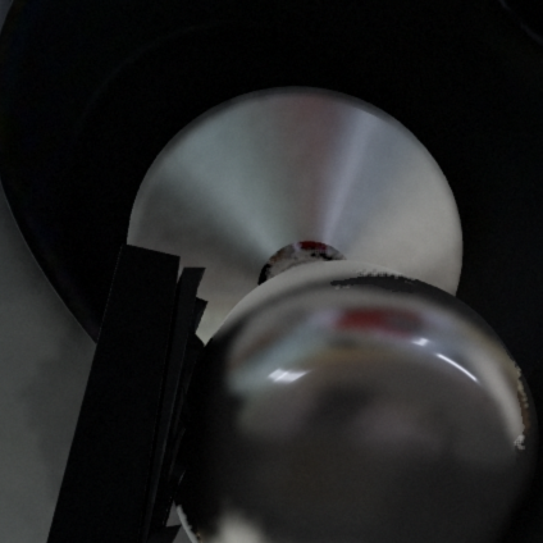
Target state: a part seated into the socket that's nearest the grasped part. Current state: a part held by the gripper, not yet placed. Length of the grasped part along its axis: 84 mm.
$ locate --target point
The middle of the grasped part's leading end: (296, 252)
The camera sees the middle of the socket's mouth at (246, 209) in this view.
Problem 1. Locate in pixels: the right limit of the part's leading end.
(456, 245)
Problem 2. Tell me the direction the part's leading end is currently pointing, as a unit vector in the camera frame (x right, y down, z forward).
[-0.18, -0.41, 0.89]
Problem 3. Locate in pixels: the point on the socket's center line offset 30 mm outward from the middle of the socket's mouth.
(261, 249)
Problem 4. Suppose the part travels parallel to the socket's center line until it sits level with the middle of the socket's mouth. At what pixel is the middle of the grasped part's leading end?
(288, 235)
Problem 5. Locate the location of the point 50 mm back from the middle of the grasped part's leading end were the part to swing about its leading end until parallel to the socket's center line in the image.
(340, 344)
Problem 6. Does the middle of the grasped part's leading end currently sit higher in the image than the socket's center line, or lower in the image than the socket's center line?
lower
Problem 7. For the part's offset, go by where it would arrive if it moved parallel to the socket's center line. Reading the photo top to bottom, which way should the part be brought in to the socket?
Toward the top
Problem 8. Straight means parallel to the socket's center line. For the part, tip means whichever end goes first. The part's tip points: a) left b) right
b
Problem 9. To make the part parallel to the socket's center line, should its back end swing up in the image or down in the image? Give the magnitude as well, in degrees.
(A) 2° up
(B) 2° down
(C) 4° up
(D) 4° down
C
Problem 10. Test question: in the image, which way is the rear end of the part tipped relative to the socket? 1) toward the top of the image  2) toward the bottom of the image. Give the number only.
2
